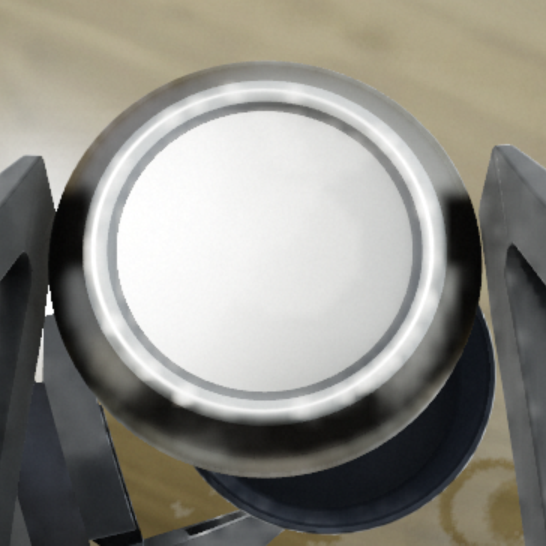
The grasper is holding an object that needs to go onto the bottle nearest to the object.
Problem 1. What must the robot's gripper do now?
Move the object 11.9 mm right and 13.9 mm down in the image. Then push it straight on.
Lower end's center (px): (265, 265)
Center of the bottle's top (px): (333, 372)
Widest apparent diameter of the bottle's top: 332 px
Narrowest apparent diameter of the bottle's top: 314 px
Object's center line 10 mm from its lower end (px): (264, 248)
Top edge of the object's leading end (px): (265, 76)
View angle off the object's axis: 13.3°
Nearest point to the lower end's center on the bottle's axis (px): (347, 354)
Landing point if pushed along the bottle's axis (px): (265, 298)
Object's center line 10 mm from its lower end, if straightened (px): (265, 248)
